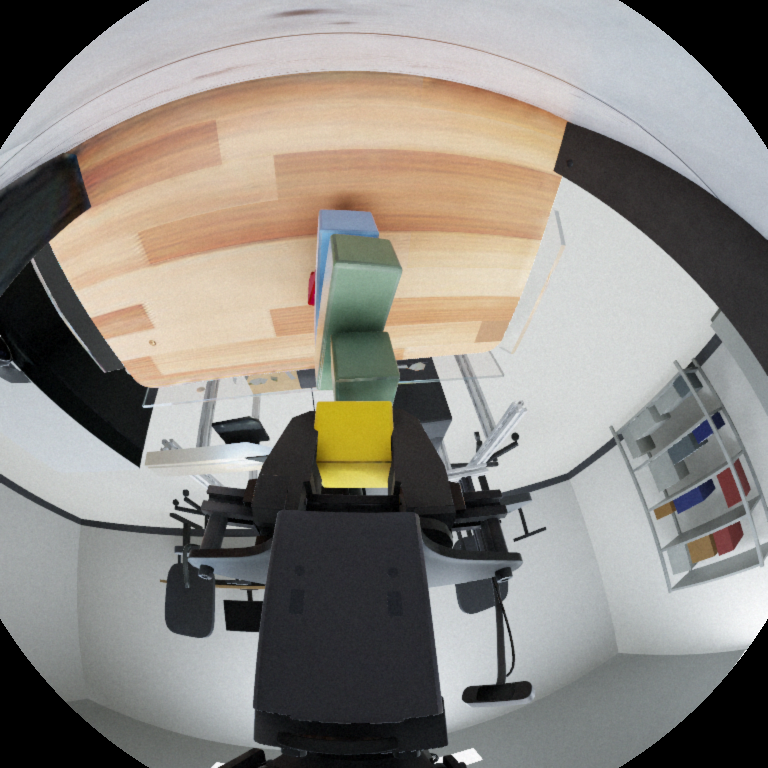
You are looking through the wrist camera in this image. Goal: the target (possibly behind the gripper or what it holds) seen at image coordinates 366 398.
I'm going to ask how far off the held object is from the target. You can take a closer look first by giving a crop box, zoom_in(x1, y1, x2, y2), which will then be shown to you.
zoom_in(270, 340, 440, 510)
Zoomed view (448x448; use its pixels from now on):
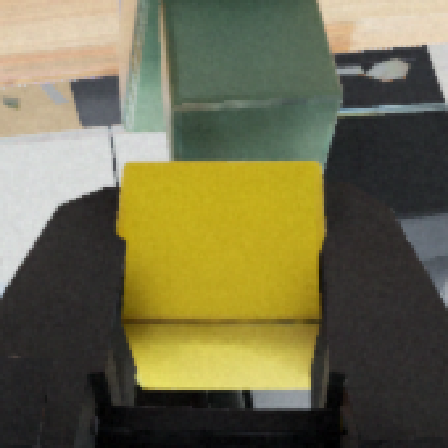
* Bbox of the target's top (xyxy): [170, 95, 346, 204]

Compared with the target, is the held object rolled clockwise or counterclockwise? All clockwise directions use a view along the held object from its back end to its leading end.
Counterclockwise

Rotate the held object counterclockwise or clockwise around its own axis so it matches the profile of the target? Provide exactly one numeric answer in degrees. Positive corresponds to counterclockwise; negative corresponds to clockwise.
-5
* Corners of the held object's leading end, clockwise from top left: (121, 158), (322, 157), (313, 250), (146, 250)
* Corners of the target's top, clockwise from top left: (170, 106), (346, 95), (320, 192), (172, 204)
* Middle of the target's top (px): (253, 153)
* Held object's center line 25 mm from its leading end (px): (223, 353)
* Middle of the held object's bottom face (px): (226, 209)

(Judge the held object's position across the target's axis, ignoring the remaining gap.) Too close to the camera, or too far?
Too close.

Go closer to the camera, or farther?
Farther.
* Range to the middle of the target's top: 14.3 cm

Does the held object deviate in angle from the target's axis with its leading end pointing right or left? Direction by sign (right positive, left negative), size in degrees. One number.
8

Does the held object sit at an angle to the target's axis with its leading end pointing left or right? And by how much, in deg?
Right, 8°
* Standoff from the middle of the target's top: 12.4 mm
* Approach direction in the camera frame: [-0.17, -0.80, 0.58]

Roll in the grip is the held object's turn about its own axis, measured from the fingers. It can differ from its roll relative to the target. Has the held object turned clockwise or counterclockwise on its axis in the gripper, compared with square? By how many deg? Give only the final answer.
Counterclockwise, 2°
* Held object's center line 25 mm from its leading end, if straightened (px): (247, 352)
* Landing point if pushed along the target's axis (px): (217, 146)

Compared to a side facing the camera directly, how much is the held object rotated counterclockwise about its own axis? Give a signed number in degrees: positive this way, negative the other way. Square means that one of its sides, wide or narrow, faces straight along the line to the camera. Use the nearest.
3
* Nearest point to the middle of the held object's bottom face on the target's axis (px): (263, 214)
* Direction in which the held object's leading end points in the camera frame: [-0.03, -0.79, 0.61]
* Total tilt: 8°
